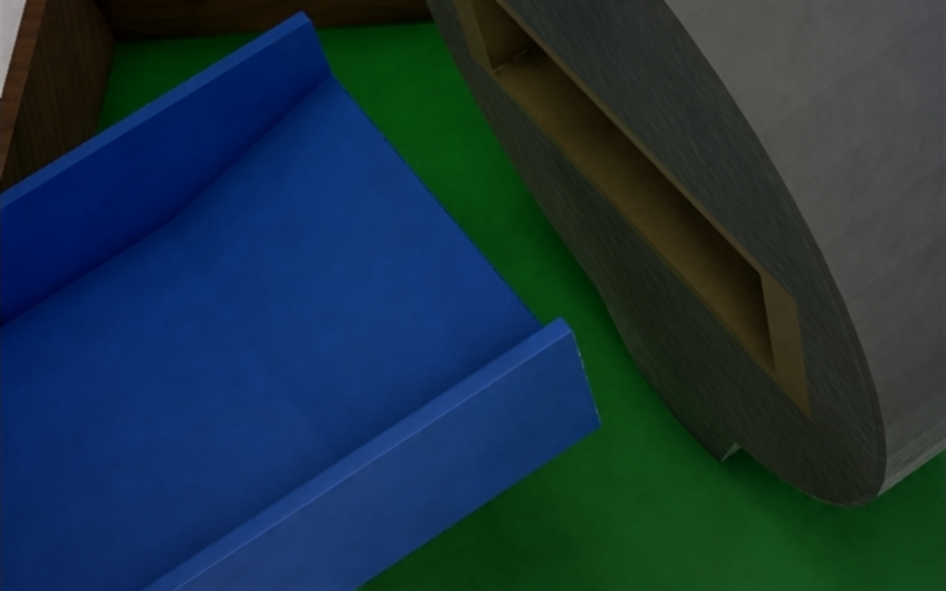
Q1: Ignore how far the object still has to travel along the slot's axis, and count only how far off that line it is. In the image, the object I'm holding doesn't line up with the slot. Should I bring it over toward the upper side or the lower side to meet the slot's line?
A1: lower
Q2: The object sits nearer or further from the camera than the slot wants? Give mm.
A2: Nearer, 9 mm.
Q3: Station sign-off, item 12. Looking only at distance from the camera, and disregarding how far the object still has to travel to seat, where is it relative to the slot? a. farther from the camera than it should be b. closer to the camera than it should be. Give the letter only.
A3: b
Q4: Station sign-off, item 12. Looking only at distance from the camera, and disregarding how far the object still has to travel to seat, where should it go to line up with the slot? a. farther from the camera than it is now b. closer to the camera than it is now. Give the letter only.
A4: a
